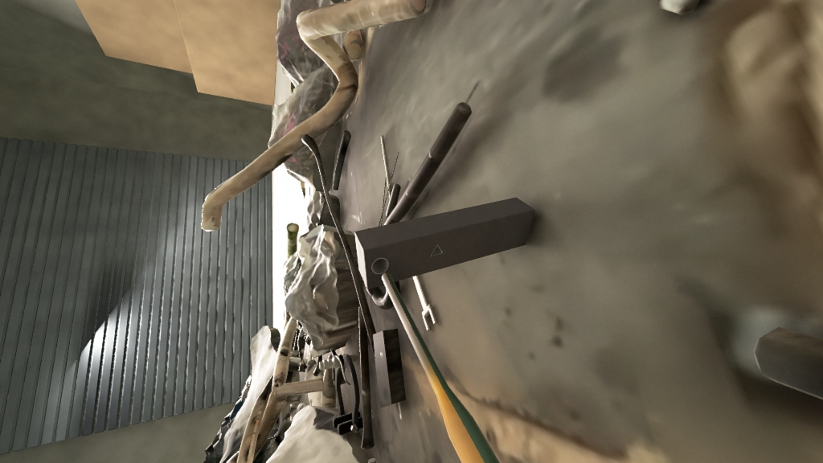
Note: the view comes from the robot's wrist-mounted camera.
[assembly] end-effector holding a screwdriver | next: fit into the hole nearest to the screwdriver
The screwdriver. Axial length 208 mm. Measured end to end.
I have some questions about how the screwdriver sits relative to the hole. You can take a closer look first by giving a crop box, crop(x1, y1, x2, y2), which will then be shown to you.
crop(320, 220, 430, 330)
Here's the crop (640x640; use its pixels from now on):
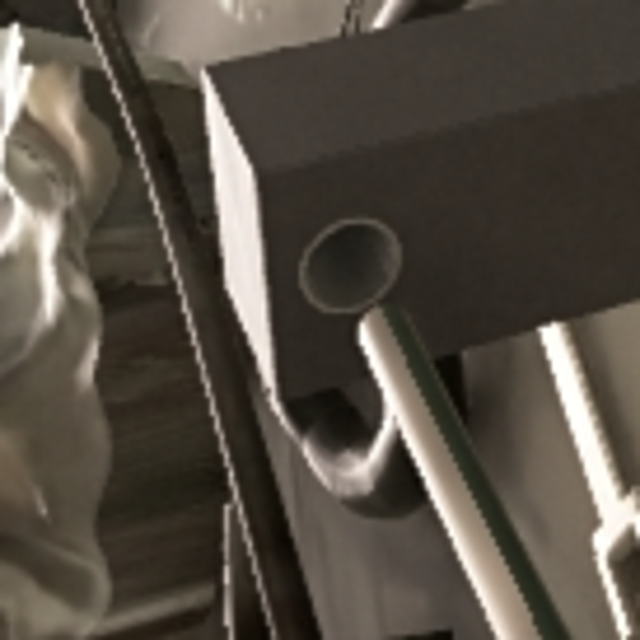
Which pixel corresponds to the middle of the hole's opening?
[350, 266]
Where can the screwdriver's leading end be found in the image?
[382, 323]
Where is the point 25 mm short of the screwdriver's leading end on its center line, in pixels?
[510, 569]
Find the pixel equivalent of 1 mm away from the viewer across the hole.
9.0
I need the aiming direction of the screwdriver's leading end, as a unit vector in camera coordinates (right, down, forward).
[-0.40, -0.51, 0.76]
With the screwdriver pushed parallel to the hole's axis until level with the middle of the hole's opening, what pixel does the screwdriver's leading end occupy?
[333, 230]
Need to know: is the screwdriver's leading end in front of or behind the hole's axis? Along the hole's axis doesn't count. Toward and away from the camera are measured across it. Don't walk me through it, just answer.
In front
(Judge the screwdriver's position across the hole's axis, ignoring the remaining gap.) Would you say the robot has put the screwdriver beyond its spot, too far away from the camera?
No
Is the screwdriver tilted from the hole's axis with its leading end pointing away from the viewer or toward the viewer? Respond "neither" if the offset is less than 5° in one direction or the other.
neither
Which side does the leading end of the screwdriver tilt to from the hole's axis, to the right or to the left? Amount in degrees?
Left, 0.3°
